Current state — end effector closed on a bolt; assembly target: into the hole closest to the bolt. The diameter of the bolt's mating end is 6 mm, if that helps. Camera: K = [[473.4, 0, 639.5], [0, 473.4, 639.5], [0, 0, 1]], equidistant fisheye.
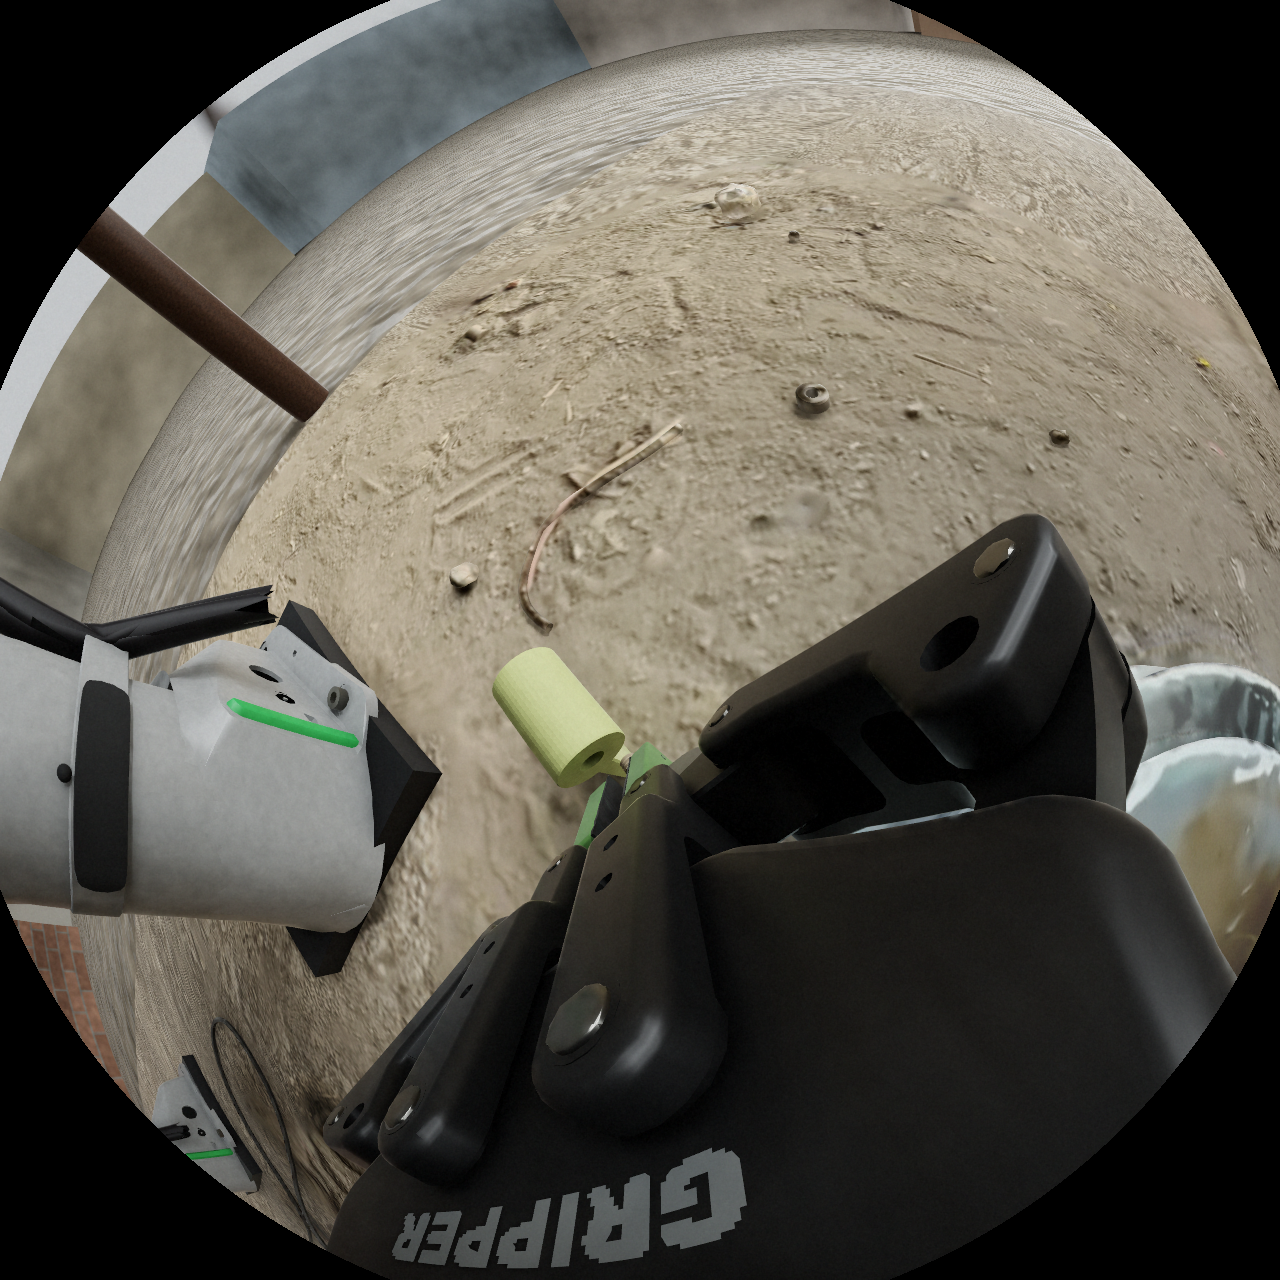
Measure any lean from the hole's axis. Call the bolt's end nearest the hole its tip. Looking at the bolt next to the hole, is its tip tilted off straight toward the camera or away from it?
Its tip is tilted off away from the camera.
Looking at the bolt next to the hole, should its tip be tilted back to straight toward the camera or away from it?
Its tip should be tilted back toward the camera.
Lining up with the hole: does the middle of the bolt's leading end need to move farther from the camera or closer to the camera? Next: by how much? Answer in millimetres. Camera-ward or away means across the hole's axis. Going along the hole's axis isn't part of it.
3 mm closer
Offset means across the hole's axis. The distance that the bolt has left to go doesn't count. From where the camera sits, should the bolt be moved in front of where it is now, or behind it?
in front
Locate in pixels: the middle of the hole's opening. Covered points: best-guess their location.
(592,761)
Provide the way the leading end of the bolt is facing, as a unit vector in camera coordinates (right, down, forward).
[-0.54, -0.58, 0.61]
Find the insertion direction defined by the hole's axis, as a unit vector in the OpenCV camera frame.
[-0.63, -0.64, 0.44]
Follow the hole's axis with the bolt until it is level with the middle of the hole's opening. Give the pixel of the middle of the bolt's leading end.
(616,745)
